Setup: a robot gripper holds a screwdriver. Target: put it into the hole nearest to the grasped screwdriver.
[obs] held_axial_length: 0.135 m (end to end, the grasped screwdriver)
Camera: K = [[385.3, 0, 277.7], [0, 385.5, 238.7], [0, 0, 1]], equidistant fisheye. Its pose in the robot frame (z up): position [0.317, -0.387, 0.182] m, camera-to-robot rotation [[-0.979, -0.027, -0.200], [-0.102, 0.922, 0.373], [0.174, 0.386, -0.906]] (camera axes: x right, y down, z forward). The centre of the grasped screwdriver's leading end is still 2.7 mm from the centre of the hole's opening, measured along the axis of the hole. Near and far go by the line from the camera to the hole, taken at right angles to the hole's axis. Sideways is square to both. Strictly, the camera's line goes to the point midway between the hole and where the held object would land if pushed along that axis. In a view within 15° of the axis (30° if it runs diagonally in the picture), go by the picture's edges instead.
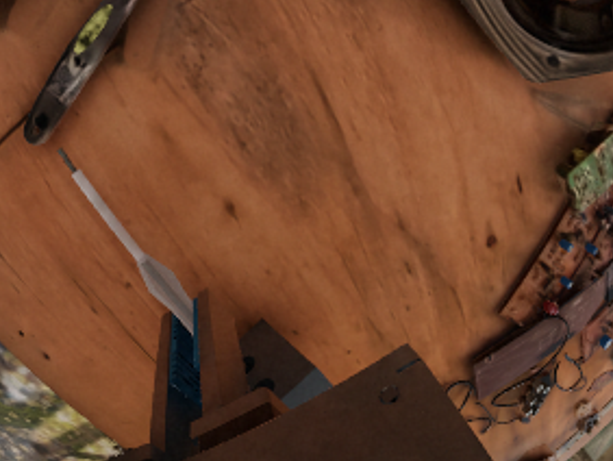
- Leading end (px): [239, 369]
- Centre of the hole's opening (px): [244, 365]
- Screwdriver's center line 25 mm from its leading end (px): [210, 338]
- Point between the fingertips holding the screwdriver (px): [198, 318]
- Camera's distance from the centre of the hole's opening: 20.5 cm
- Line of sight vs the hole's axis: 54°
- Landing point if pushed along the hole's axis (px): [242, 372]

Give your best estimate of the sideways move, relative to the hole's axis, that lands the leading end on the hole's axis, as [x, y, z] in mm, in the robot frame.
[-1.5, -1.2, -4.1]

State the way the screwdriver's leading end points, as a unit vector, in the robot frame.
[-0.60, 0.80, 0.03]

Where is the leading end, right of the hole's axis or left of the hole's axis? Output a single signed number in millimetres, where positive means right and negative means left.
-3

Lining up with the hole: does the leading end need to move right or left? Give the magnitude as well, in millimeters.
3 mm right

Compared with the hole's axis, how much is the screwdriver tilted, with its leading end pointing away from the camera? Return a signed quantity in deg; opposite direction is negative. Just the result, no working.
-1
